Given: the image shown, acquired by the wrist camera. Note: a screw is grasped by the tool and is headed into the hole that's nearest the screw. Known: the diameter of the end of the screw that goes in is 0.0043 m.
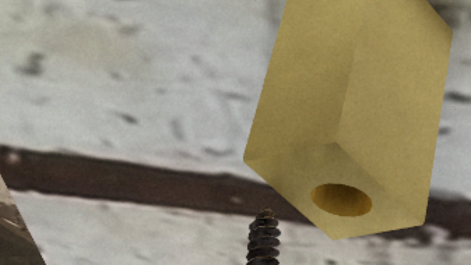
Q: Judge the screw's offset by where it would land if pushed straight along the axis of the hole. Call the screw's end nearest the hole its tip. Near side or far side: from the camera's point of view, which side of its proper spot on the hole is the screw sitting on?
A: Far side

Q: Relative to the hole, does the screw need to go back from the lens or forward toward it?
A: Forward toward the lens, 5.9 mm.

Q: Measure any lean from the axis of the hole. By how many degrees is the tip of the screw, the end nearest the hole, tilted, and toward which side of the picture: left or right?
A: 9.3° to the left

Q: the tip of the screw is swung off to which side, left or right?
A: left

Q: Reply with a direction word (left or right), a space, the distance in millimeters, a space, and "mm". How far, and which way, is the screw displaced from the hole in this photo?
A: left 9.6 mm
